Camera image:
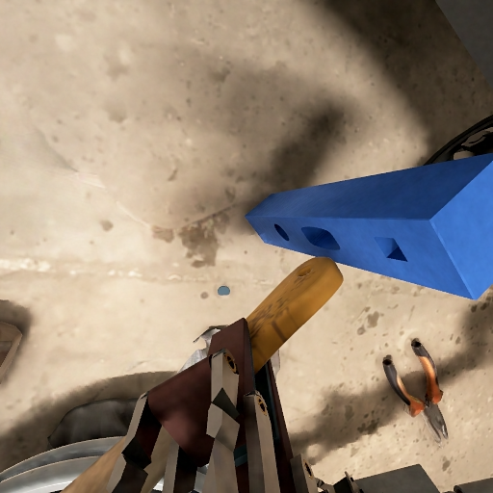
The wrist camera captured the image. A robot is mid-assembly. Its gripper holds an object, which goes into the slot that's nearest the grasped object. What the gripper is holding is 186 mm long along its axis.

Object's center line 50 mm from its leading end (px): (275, 318)
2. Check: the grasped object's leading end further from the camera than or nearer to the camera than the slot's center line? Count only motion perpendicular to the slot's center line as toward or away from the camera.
Further
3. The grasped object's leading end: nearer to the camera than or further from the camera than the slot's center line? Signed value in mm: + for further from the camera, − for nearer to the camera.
6.0
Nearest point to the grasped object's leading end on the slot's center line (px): (311, 244)
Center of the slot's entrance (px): (319, 238)
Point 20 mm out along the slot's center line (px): (295, 258)
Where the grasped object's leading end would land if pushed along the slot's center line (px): (334, 259)
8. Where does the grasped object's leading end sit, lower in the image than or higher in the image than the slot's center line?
Lower
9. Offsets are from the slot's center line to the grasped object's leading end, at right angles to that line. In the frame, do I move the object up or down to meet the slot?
up
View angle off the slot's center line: 70.1°
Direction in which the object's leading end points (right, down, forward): [0.70, -0.58, 0.42]
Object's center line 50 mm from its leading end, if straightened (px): (269, 318)
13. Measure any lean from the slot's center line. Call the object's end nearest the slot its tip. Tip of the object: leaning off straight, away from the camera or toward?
Away
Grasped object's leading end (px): (327, 265)
